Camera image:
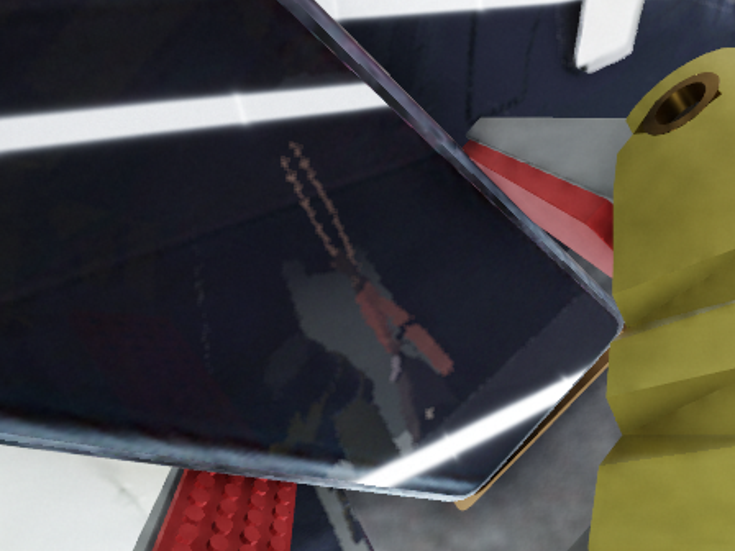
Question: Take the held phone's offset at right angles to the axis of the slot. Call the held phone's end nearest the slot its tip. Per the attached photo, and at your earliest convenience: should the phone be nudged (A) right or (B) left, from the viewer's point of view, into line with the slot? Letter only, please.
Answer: A
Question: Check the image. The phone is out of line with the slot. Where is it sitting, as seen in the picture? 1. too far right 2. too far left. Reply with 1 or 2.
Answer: 2
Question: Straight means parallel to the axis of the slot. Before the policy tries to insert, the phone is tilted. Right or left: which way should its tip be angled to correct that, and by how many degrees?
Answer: Left, 9.3 degrees
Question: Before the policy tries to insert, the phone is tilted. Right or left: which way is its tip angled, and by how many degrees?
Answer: Right, 9.3 degrees
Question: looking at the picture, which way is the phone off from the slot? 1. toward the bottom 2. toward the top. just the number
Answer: 1
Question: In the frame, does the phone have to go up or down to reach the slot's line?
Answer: It has to go up in the frame.
